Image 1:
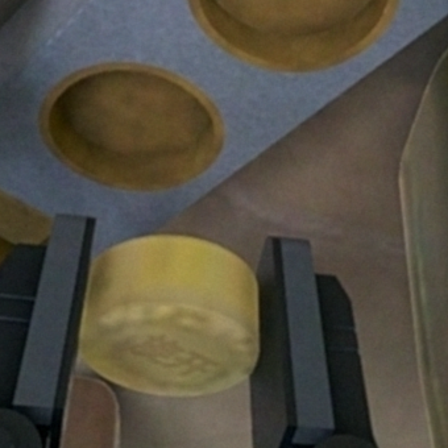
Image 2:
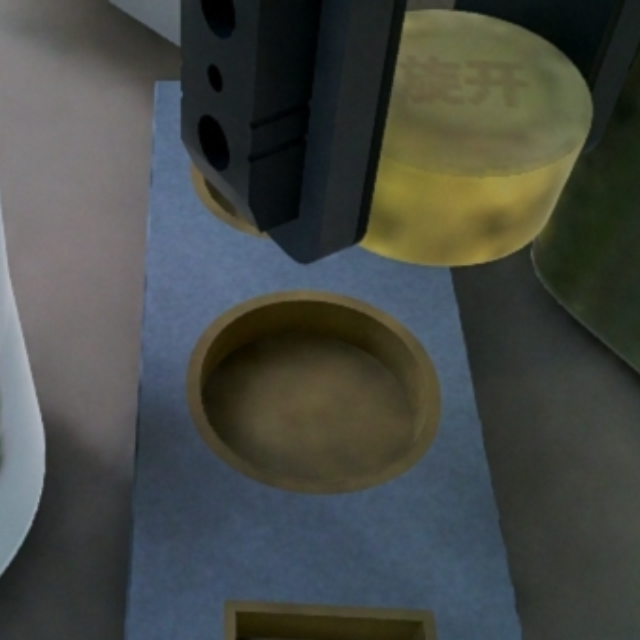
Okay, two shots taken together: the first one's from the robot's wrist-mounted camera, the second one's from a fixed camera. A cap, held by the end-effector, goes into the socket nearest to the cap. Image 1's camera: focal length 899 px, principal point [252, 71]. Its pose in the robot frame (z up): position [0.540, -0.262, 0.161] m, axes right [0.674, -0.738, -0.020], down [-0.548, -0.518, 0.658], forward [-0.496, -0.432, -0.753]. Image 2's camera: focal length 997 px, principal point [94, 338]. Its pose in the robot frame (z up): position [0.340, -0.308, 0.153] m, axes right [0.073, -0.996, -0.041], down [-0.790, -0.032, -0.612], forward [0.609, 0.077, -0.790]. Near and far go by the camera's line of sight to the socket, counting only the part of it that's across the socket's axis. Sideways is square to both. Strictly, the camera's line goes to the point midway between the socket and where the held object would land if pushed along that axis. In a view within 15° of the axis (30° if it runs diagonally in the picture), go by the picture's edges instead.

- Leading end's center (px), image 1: [172, 282]
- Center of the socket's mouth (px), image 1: [131, 131]
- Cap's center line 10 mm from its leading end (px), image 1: [167, 333]
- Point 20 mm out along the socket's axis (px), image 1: [118, 207]
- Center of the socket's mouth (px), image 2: [311, 385]
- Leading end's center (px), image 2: [423, 179]
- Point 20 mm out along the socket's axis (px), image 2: [331, 298]
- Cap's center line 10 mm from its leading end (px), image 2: [445, 117]
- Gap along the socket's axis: 35 mm
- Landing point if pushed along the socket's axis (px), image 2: [372, 353]
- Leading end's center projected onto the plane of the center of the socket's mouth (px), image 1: [187, 137]
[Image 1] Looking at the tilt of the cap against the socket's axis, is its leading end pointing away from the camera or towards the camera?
Towards
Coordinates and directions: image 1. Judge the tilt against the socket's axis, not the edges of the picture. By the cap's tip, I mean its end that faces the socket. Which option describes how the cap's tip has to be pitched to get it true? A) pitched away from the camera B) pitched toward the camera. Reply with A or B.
A
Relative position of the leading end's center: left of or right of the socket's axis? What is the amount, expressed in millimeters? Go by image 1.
Right, 11 mm
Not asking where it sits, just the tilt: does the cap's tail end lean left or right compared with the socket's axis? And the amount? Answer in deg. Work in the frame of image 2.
Right, 2°
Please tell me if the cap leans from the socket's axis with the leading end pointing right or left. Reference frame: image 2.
Left
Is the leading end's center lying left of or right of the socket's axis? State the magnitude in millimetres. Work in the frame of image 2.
Right, 7 mm
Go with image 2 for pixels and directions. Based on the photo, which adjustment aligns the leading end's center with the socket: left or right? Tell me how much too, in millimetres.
Left, 7 mm
